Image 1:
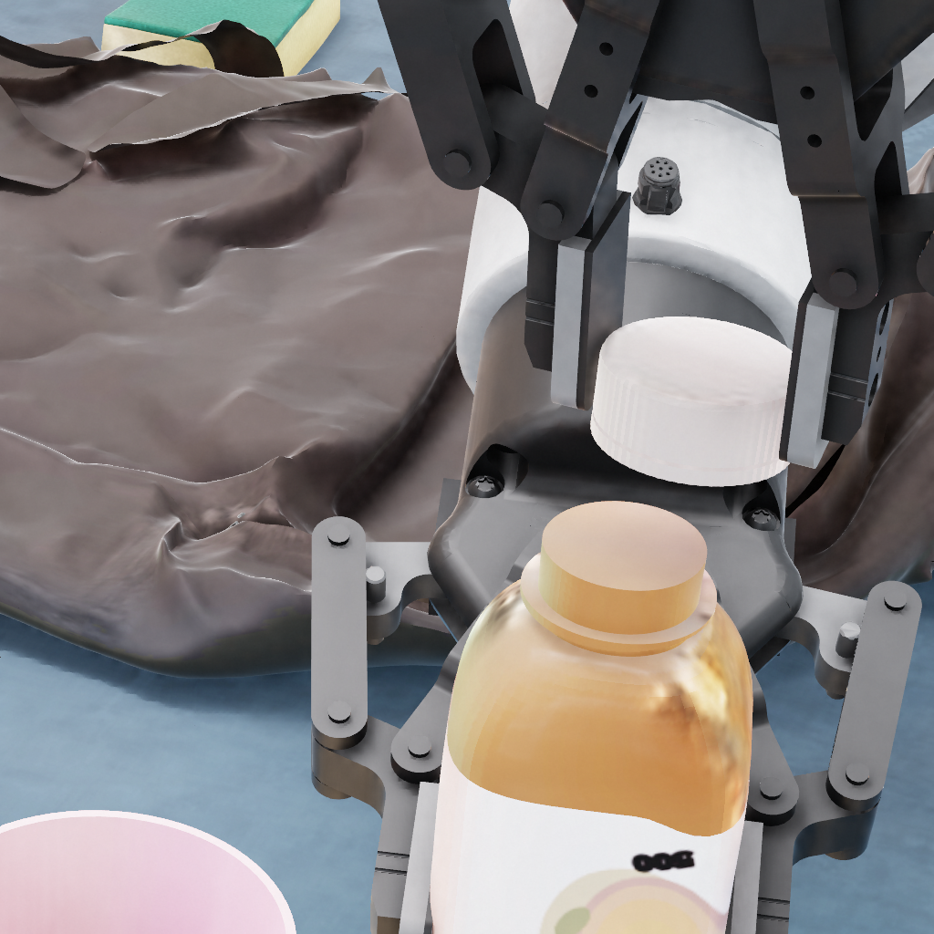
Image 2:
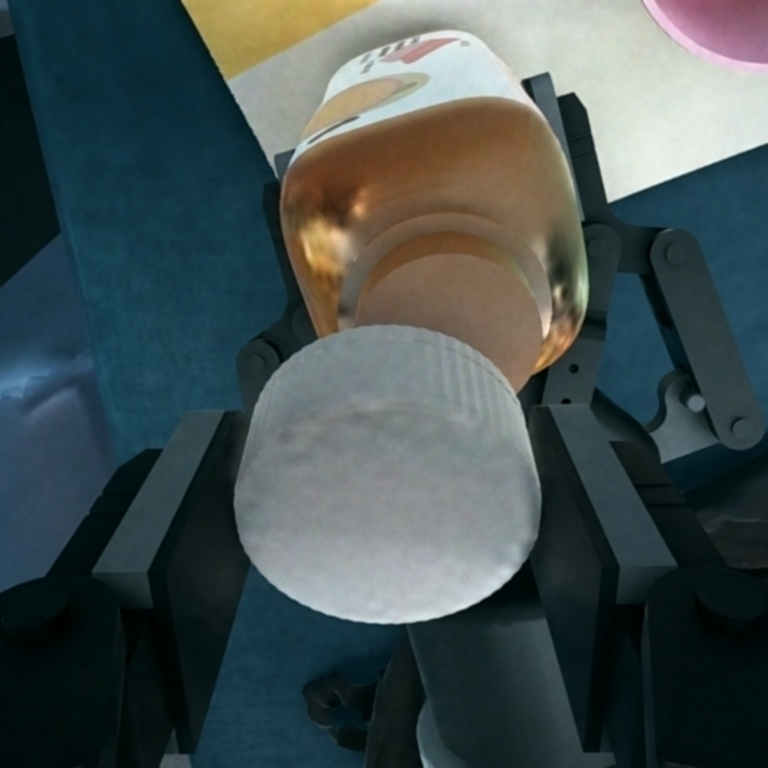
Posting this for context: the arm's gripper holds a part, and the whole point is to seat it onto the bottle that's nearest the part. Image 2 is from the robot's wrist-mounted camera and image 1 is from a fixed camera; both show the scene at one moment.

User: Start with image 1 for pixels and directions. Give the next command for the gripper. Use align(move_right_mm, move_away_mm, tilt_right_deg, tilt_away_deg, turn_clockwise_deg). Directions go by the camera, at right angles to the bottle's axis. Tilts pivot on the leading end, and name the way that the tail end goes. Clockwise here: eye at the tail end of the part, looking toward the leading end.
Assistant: align(-10.1, -0.2, -1, -4, 0)
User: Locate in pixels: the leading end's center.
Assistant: (692, 438)
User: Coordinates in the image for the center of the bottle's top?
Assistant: (625, 544)
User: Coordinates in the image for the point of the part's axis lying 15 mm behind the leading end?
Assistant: (702, 367)
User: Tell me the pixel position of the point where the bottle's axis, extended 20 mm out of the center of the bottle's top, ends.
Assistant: (636, 455)
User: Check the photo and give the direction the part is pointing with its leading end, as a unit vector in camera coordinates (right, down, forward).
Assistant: [-0.10, 0.88, 0.46]
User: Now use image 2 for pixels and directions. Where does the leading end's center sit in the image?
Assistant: (388, 442)
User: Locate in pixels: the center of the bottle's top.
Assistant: (446, 343)
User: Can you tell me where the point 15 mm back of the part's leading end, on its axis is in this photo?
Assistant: (387, 515)
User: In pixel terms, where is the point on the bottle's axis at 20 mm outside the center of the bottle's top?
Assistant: (454, 406)
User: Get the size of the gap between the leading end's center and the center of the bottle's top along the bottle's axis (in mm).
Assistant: 25.1 mm
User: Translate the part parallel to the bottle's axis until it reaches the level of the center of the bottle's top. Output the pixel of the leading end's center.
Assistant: (388, 358)
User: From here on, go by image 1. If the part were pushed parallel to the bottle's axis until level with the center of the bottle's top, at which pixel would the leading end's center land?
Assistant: (677, 550)
